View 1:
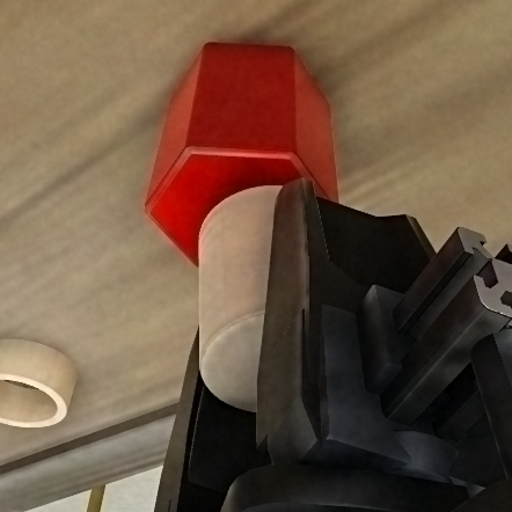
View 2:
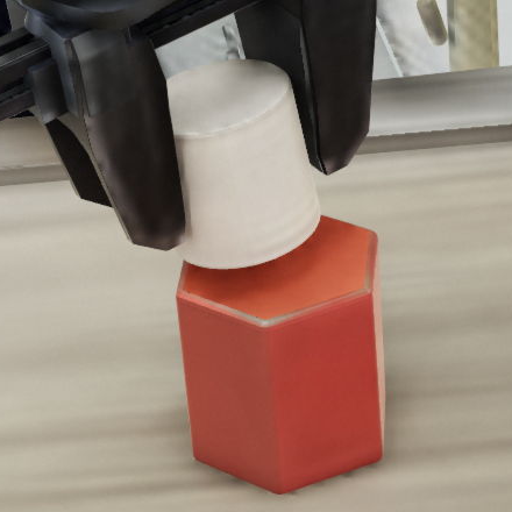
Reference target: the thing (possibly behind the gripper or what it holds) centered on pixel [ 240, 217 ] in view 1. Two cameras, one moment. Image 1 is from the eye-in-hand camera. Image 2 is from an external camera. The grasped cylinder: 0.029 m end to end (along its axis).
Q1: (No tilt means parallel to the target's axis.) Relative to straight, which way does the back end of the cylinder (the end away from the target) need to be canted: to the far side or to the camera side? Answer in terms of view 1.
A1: Far side
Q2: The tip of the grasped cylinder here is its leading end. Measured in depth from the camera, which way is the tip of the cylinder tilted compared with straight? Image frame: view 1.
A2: Away from the camera
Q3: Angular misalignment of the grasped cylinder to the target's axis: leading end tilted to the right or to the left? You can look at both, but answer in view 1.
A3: Left
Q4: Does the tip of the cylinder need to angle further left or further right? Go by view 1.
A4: Further right
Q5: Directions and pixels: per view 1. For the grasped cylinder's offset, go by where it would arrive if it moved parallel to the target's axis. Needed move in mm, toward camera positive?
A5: -1.1 mm
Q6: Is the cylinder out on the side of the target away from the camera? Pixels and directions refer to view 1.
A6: No
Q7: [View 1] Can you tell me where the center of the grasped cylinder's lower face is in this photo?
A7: (268, 236)
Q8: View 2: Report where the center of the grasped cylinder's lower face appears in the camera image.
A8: (247, 229)
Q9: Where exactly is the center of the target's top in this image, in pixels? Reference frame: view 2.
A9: (277, 260)
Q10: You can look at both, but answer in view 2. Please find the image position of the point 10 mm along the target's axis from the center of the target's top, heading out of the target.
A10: (273, 215)
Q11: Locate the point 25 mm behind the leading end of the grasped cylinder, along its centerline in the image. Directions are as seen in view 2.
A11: (218, 115)
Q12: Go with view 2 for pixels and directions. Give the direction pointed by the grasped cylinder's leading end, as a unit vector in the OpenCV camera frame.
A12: [0.24, 0.84, 0.49]
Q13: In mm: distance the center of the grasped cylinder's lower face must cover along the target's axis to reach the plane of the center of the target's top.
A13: 5.4 mm
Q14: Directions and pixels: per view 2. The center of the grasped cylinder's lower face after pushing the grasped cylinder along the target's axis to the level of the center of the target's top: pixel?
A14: (249, 253)
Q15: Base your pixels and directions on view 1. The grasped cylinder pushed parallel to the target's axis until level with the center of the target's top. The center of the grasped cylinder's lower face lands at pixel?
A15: (269, 216)
